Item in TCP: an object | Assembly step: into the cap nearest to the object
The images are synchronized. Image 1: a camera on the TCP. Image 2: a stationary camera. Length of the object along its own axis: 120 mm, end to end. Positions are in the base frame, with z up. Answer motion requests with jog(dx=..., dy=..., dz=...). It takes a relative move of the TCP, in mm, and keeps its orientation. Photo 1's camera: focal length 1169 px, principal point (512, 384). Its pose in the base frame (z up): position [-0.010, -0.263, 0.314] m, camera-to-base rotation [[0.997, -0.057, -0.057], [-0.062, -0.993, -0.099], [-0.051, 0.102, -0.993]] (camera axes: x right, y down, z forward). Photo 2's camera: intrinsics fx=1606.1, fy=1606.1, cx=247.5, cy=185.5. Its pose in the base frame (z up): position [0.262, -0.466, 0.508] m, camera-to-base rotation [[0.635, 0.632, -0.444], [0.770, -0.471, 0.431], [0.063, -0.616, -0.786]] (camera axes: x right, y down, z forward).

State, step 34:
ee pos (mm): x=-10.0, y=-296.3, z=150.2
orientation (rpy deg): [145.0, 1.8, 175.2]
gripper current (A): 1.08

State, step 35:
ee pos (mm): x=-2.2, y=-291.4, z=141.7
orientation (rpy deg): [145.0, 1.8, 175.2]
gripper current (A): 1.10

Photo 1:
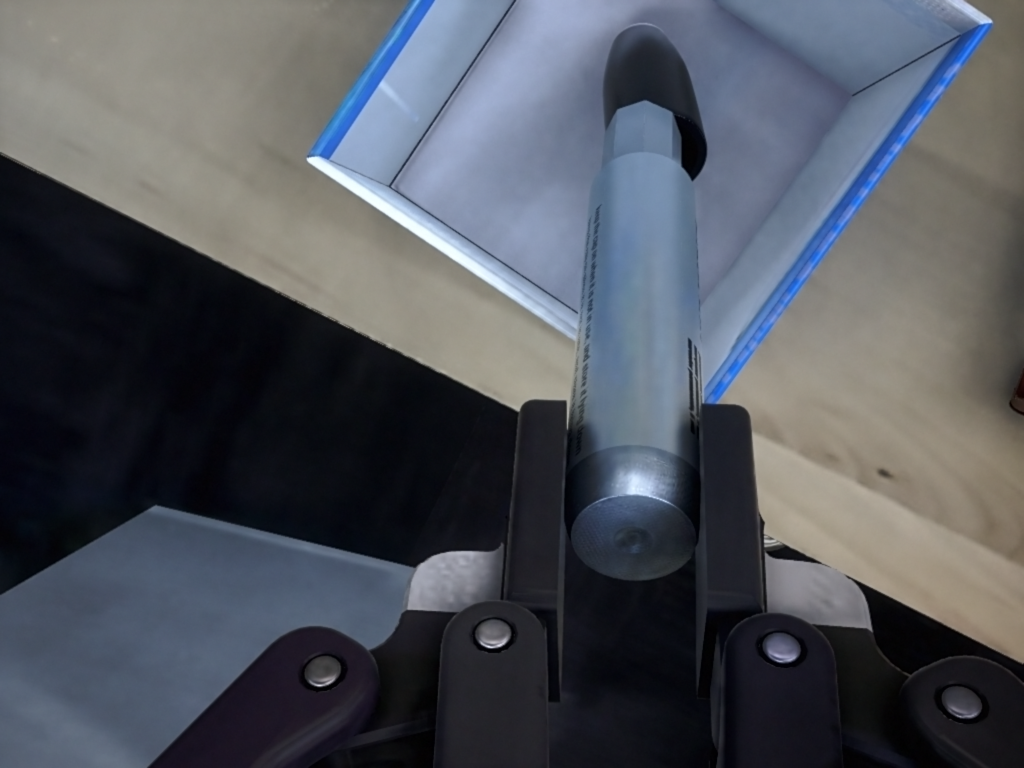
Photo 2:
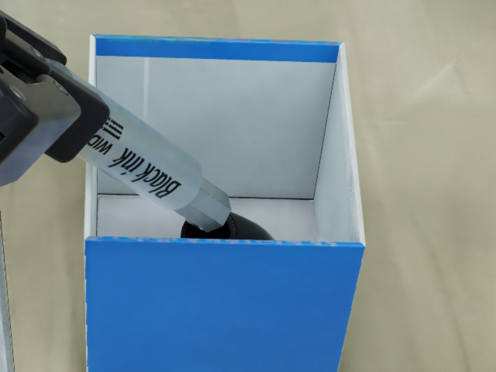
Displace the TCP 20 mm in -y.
jog(dx=0.0, dy=-20.0, dz=0.0)

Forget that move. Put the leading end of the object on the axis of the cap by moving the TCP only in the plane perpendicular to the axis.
jog(dx=3.6, dy=-6.4, dz=-5.0)

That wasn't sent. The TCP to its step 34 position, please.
jog(dx=-7.8, dy=-4.9, dz=8.5)
